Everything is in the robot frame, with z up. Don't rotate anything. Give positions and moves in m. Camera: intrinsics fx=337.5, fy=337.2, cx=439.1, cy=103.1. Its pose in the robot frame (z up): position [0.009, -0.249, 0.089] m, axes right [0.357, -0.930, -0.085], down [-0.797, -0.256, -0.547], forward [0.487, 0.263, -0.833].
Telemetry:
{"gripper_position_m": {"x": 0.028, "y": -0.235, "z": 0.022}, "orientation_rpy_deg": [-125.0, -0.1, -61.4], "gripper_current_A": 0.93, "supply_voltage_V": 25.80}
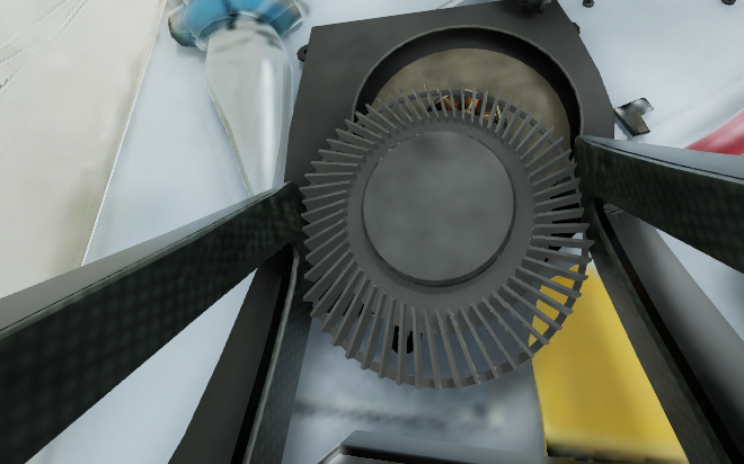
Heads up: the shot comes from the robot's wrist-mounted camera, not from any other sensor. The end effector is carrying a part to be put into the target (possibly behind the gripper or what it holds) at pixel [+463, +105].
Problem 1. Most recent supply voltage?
25.80 V

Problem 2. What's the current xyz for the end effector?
{"x": 0.028, "y": -0.235, "z": 0.022}

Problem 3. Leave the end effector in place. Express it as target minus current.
{"x": 0.000, "y": 0.000, "z": 0.000}
